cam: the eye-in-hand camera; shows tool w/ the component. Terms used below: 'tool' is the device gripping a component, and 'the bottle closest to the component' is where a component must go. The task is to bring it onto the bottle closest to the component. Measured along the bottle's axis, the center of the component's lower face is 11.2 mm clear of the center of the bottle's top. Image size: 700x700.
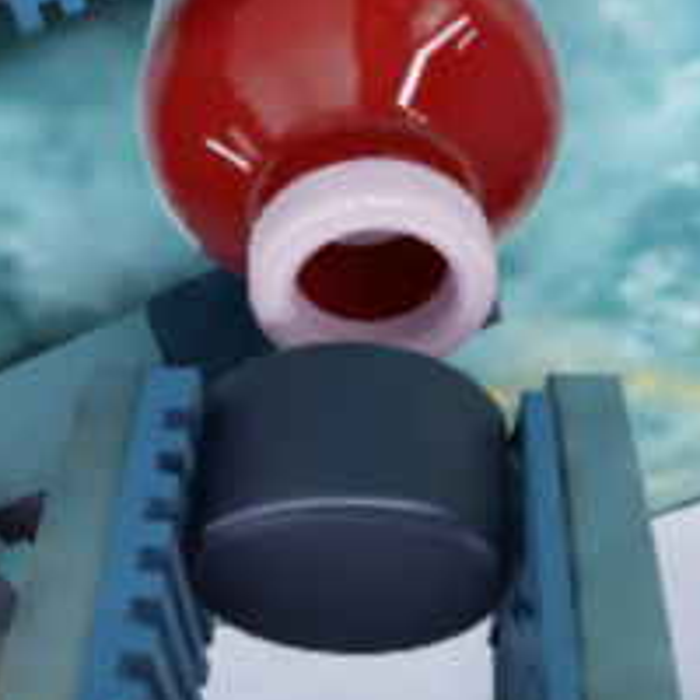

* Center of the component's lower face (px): [352, 443]
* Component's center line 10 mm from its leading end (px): [347, 547]
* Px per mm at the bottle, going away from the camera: 8.2
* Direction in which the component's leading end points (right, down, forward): [0.09, -0.76, 0.65]
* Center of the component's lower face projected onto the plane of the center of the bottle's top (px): [345, 344]
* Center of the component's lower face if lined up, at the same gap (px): [384, 399]

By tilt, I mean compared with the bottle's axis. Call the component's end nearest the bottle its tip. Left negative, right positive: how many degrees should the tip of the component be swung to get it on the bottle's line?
-5.7°

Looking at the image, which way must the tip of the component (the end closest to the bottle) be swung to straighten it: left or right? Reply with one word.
left

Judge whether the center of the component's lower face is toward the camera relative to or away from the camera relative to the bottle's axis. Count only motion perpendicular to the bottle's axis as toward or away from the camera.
Away
